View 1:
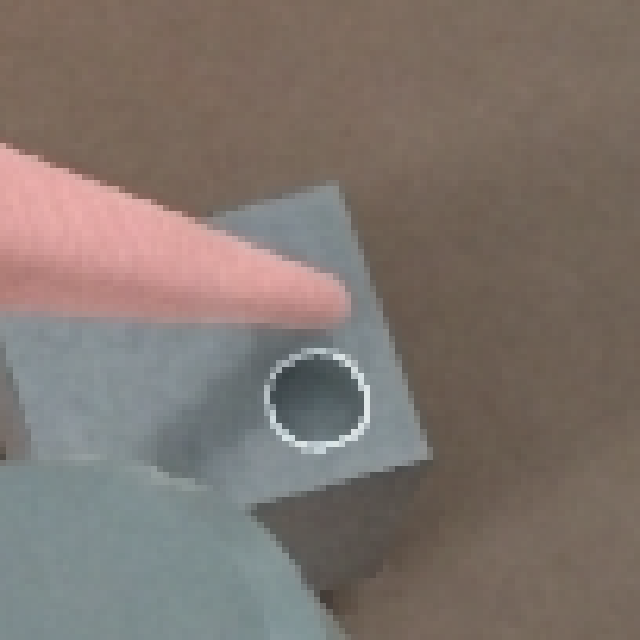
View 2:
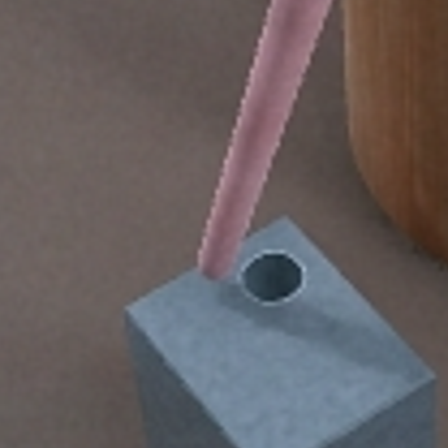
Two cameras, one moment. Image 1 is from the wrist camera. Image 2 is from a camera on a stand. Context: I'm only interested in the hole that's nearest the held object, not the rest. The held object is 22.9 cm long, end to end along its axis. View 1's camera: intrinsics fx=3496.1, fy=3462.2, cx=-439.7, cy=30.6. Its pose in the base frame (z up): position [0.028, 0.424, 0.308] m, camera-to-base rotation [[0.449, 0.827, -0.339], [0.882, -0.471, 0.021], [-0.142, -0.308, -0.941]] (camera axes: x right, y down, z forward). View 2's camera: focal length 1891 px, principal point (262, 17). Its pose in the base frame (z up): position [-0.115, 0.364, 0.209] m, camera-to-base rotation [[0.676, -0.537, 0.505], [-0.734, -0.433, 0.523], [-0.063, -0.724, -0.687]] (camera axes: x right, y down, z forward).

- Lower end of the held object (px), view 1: (328, 303)
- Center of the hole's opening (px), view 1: (317, 399)
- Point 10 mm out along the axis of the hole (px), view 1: (325, 372)
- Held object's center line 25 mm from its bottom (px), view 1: (284, 293)
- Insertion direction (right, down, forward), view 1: [0.14, 0.31, 0.94]
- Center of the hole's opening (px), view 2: (272, 277)
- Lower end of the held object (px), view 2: (211, 273)
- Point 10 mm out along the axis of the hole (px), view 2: (267, 223)
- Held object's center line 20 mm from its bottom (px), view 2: (242, 180)
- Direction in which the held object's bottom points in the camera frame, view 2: [-0.19, 0.63, 0.76]
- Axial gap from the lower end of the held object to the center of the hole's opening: 3.0 mm
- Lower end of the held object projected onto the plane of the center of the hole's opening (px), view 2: (213, 288)
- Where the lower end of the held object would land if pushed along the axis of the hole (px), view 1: (325, 311)

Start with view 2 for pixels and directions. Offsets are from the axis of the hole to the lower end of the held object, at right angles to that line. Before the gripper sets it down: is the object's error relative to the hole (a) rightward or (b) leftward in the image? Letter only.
b

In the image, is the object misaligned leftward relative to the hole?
Yes

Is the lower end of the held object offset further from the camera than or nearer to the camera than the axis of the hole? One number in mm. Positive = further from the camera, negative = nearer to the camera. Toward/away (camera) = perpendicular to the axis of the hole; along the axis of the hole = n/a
-0.8

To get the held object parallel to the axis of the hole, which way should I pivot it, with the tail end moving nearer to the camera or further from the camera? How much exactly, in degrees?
8 degrees further

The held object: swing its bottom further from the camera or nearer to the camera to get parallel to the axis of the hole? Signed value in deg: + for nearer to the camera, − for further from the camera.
8

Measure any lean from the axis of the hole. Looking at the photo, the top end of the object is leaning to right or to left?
right

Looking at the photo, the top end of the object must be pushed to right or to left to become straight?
left
